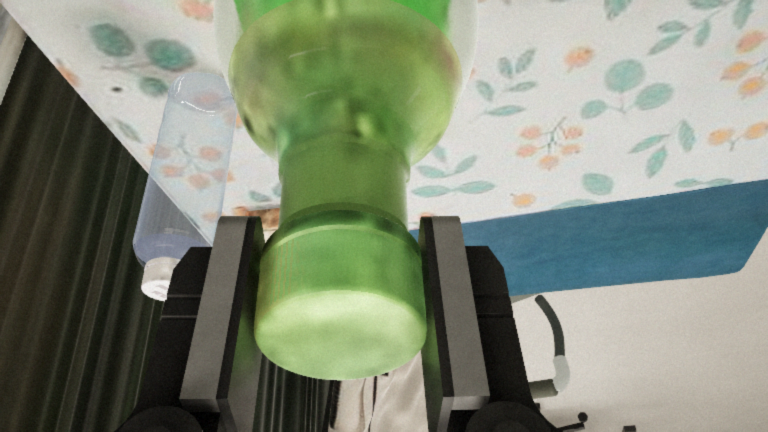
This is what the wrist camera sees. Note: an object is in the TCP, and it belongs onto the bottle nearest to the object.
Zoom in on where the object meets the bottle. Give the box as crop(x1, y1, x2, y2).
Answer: crop(220, 150, 470, 400)
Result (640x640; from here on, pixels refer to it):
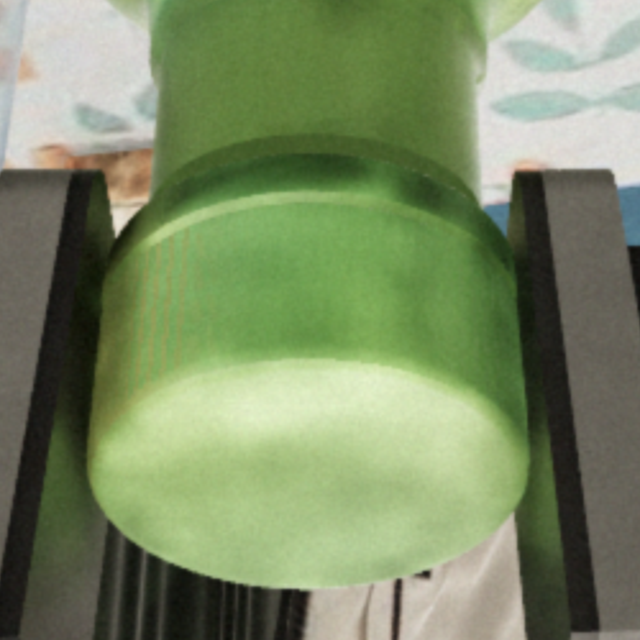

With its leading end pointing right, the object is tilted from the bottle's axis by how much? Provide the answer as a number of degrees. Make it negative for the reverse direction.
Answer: -0.6

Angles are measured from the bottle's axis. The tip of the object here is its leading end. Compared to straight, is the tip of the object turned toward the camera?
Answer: No

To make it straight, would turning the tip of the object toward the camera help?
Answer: Yes
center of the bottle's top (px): [316, 229]
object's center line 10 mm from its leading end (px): [311, 404]
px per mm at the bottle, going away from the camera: 6.9
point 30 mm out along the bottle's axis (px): [305, 623]
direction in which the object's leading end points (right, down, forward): [-0.03, -0.74, 0.67]
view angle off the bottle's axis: 58.8°
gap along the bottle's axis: 5.1 mm
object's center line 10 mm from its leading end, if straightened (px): [309, 415]
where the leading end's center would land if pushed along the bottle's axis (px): [314, 231]
